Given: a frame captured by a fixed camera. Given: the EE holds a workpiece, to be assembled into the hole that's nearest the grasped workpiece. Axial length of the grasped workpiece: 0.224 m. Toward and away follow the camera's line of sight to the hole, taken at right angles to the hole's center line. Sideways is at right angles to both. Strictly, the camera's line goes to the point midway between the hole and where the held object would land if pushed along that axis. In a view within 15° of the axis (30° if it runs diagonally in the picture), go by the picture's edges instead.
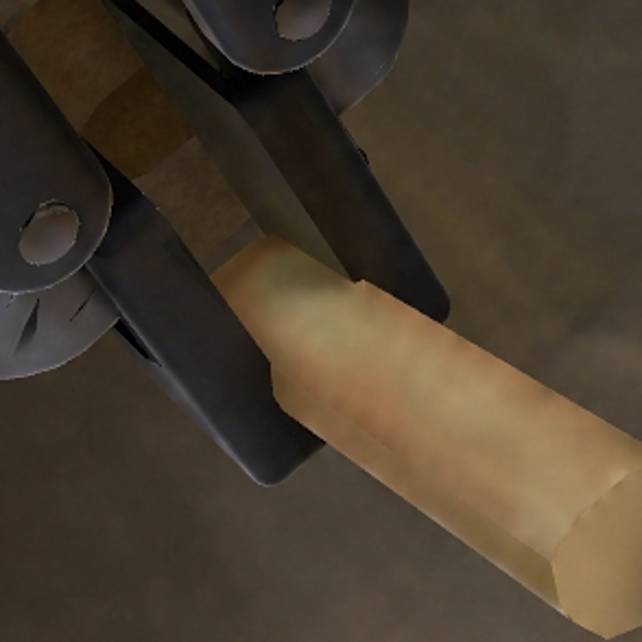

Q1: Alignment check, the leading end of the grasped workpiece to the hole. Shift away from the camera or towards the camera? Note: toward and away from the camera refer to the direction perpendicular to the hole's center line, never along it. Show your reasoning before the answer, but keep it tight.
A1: Leading end at (259, 301), hole at (151, 116)
Gap along the axis ≈ 17.8 mm
Pushed straight in, it lands at (144, 188)
Its miss has a component of 46.2 px away from the camera
Scale that way ≈ 6.82 px/mm
Offset = 46.2 / 6.82 = 6.8 mm
Answer: towards
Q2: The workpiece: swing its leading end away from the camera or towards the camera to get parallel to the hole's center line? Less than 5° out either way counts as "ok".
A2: towards
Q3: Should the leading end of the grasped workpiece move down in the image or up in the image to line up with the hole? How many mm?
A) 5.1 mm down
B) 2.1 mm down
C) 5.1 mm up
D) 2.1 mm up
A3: C
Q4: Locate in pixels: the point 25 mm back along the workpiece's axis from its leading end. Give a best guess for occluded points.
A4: (364, 378)
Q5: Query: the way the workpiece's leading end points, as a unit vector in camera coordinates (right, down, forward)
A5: [-0.43, -0.23, 0.87]
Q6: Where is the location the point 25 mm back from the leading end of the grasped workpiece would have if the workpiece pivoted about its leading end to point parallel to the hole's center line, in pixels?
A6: (434, 474)
